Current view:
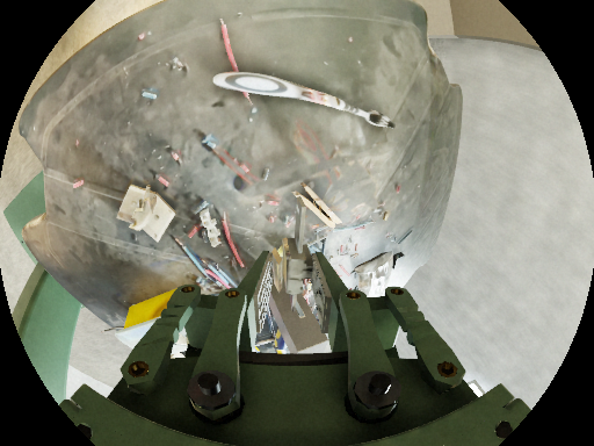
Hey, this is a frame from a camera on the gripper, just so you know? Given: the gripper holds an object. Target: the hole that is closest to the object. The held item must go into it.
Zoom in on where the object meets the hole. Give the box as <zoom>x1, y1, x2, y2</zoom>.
<zoom>230, 220, 360, 350</zoom>
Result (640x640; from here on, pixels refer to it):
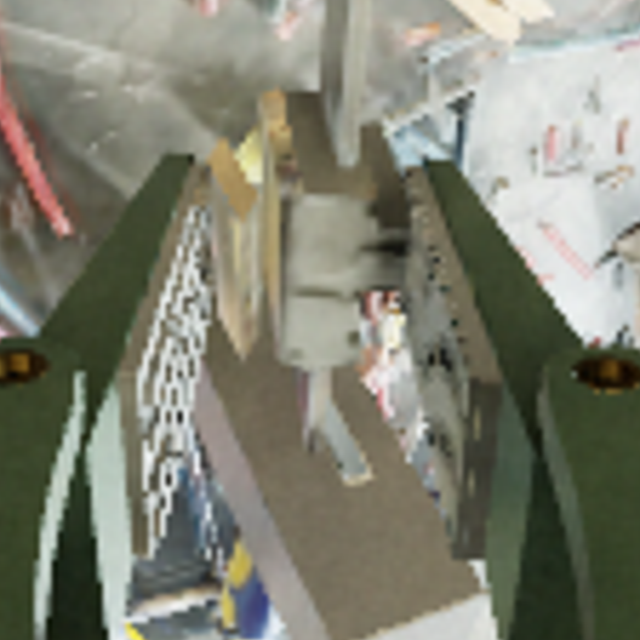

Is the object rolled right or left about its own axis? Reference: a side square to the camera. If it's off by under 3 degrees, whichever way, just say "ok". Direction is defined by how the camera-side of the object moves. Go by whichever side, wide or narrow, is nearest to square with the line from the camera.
Right

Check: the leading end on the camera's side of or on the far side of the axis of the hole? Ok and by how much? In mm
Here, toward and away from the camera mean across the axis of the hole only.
Camera's side, 11.7 mm

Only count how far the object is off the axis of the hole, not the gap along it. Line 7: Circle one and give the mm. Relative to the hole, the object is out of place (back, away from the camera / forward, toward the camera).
Forward, toward the camera, 11.7 mm

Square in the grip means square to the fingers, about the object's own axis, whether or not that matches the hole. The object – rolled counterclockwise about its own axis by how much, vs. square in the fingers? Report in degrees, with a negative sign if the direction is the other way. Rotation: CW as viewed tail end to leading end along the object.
9

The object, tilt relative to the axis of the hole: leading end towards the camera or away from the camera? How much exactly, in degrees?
Towards, 6 degrees

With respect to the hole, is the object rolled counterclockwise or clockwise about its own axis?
Clockwise
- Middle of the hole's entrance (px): (335, 435)
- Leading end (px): (306, 415)
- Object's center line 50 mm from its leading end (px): (320, 205)
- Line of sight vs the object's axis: 41 degrees
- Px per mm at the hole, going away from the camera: 3.9
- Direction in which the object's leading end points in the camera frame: [-0.06, 0.89, 0.45]
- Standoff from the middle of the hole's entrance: 23.0 mm
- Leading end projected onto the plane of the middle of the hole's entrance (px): (301, 479)
